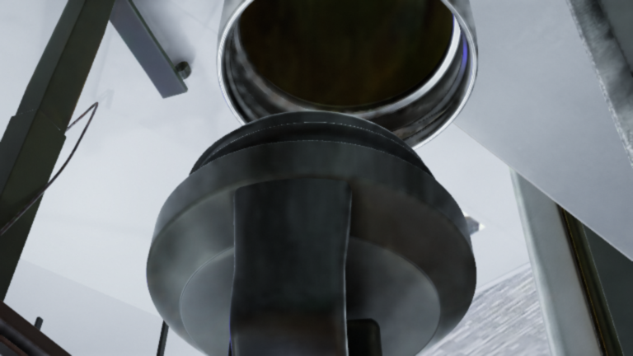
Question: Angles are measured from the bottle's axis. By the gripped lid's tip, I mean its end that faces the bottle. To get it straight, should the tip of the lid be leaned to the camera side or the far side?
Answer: Lean it 4° to the camera side.
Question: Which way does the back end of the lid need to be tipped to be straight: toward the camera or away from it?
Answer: The back end needs to be tipped away from the camera.
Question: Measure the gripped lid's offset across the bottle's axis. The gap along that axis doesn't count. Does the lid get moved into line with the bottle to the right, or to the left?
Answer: right
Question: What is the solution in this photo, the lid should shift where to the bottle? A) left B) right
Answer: B
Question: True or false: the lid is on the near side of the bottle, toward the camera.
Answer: False
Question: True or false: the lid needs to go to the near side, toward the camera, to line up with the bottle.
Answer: True
